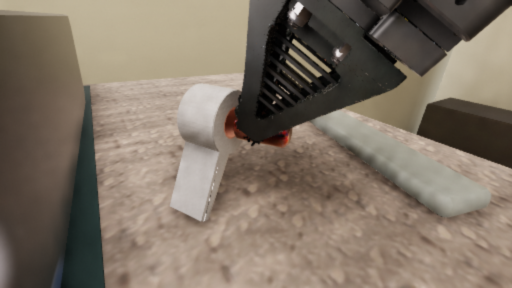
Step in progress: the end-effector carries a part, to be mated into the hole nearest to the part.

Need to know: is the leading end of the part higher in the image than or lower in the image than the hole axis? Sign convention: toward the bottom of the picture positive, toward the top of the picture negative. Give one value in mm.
1.1
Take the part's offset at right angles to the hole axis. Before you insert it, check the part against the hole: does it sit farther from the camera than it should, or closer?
Farther
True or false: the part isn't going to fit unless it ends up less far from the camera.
True
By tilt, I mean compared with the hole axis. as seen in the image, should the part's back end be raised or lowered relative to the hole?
it should be lowered.
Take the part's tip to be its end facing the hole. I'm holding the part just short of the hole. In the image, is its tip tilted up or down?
Down
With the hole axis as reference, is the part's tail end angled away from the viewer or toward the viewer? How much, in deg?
away, 8°
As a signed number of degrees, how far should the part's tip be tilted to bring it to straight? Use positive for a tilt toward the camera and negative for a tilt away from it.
-8°
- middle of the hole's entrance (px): (233, 123)
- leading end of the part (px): (237, 125)
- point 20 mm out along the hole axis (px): (263, 130)
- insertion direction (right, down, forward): [-0.87, -0.24, 0.42]
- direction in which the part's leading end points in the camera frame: [-0.93, -0.20, 0.29]
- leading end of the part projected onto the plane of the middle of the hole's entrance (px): (236, 125)
